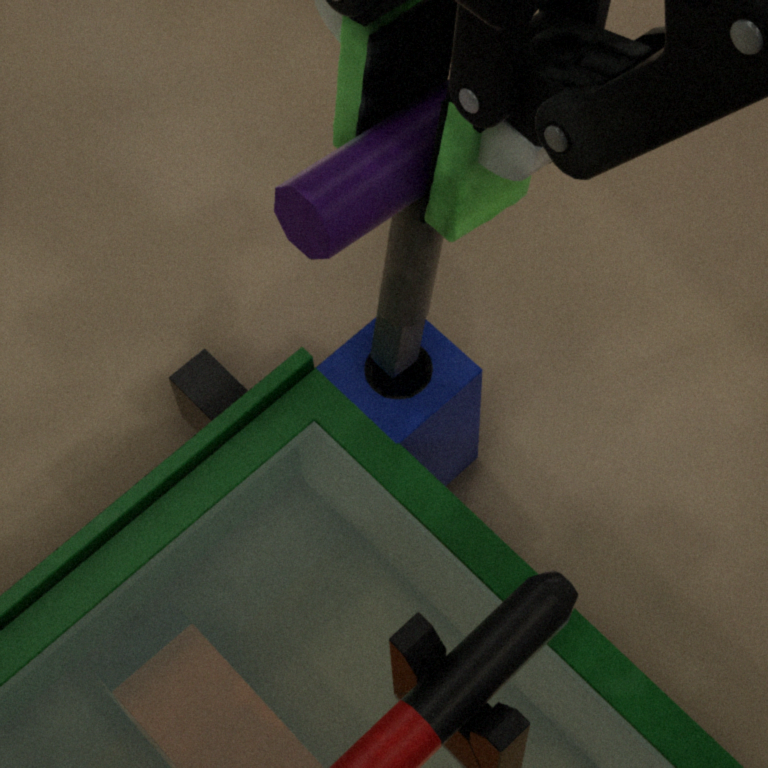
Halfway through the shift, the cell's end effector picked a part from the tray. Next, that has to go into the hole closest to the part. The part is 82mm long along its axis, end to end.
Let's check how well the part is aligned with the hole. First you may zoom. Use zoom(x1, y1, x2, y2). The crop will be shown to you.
zoom(300, 260, 470, 430)
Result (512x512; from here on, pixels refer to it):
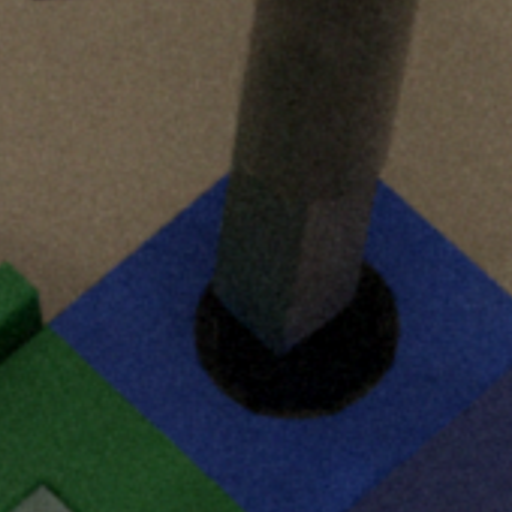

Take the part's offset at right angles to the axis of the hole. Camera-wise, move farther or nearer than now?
Farther

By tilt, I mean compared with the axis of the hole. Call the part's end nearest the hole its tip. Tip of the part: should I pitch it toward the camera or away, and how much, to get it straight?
Away, 7°

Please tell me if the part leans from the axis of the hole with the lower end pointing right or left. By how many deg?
Left, 8°

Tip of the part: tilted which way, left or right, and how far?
8° to the left
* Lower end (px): (279, 312)
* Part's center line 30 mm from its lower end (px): (322, 67)
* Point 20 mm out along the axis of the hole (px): (290, 201)
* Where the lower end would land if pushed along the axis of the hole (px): (280, 339)
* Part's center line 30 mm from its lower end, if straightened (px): (268, 113)
